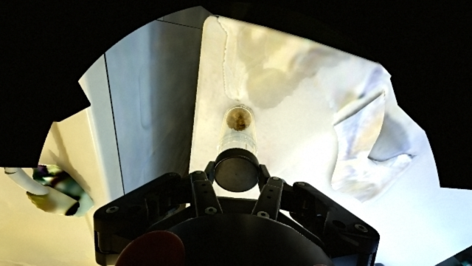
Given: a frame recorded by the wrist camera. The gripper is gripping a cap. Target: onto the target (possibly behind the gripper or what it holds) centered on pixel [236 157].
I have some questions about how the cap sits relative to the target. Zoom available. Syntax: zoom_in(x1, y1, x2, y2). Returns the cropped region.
zoom_in(190, 90, 290, 190)
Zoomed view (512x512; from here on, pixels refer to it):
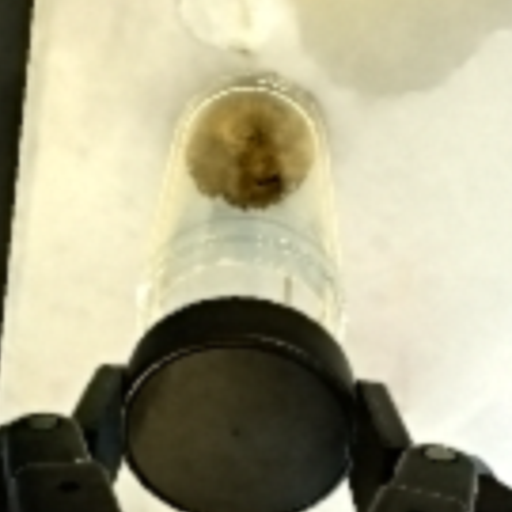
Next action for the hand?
Tilt the cap's back end 3 deg farther from the camera, pivoting on its leading end. Shift the cap 11.4 mm closer to the camera. Then guide it straight on.
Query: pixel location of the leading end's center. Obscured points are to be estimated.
[239, 393]
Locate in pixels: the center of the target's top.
[239, 344]
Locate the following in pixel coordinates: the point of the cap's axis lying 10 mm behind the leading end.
[237, 423]
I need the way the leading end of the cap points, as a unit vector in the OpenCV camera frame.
[0.04, -0.45, 0.89]
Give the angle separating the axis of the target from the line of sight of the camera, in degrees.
38
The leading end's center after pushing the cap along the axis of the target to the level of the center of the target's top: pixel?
[240, 385]
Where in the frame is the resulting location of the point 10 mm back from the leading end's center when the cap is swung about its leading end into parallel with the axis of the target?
[237, 425]
